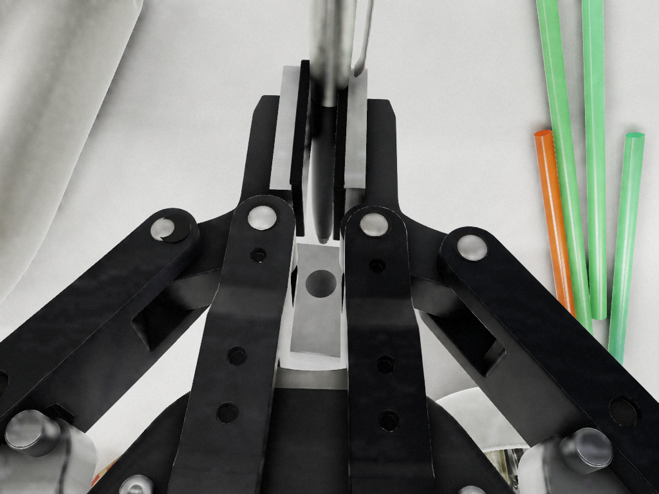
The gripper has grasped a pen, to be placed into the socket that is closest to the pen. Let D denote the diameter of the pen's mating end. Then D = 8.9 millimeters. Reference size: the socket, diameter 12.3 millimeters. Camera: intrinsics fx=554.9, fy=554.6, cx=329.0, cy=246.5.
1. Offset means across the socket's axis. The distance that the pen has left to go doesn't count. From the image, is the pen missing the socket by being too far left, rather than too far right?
No
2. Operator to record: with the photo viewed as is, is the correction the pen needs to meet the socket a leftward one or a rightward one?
Leftward
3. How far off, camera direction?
5.8 mm too far from the camera.
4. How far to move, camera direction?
5.8 mm toward the camera.
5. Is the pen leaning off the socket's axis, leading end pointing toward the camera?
No
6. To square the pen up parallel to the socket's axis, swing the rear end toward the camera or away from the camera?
Away
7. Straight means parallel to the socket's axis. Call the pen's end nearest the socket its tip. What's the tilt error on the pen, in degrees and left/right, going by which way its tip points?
5° left
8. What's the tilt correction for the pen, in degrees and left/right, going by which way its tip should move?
5° right
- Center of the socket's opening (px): [320, 283]
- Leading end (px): [323, 240]
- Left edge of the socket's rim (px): [305, 286]
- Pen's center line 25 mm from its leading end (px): [324, 205]
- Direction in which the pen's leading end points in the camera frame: [-0.03, 0.45, 0.89]
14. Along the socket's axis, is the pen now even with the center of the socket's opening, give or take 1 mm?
No
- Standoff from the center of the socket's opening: 22.0 mm
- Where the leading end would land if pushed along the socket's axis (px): [327, 269]
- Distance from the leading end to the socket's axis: 6.8 mm
